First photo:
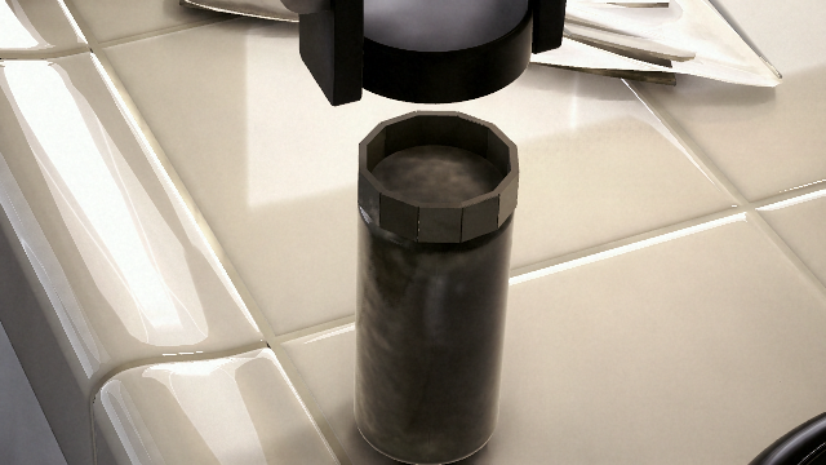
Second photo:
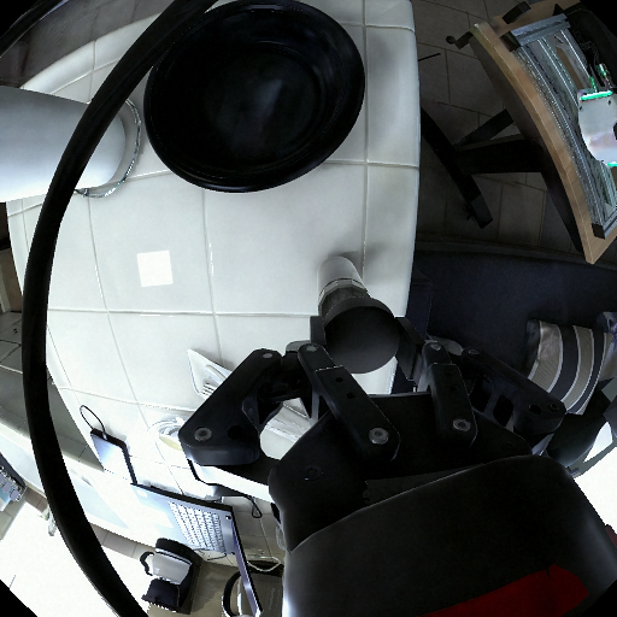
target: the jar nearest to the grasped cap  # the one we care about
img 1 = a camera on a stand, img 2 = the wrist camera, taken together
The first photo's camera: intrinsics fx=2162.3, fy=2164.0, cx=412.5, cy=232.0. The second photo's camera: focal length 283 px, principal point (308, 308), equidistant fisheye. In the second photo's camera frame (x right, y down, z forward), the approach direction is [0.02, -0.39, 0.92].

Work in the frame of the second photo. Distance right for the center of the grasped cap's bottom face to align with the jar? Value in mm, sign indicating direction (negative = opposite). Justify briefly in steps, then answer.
Leading end at (358, 331), jar at (346, 310)
Gap along the axis ≈ 33.1 mm
Pushed straight on, it lands at (351, 309)
Its miss has a component of 5.8 px right
Scale that way ≈ 1.44 px/mm
Offset = 5.8 / 1.44 = 4.0 mm
Final answer: -4.0
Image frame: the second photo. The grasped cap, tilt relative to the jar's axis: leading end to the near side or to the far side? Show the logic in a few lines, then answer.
If it were straight, the grasped cap would be seen about 29° from end-on
It's seen about 33° from end-on
Its tail end leans 33 - 29 = 4° to the far side, so its leading end points to the near side
Final answer: near side
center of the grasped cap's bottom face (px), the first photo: (432, 50)
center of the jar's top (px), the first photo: (438, 157)
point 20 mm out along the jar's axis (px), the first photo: (442, 89)
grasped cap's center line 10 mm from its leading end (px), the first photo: (432, 13)
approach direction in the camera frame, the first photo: [-0.04, 0.77, 0.64]
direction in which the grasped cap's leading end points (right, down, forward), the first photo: [0.01, 0.80, 0.60]
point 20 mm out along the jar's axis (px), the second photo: (349, 323)
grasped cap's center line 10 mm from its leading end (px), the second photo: (361, 340)
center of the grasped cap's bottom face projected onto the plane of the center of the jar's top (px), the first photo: (426, 164)
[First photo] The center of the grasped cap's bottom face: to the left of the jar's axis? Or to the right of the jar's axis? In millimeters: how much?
left, 2.6 mm
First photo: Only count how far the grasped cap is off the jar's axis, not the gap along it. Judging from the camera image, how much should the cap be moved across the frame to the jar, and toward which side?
2.6 mm toward the right
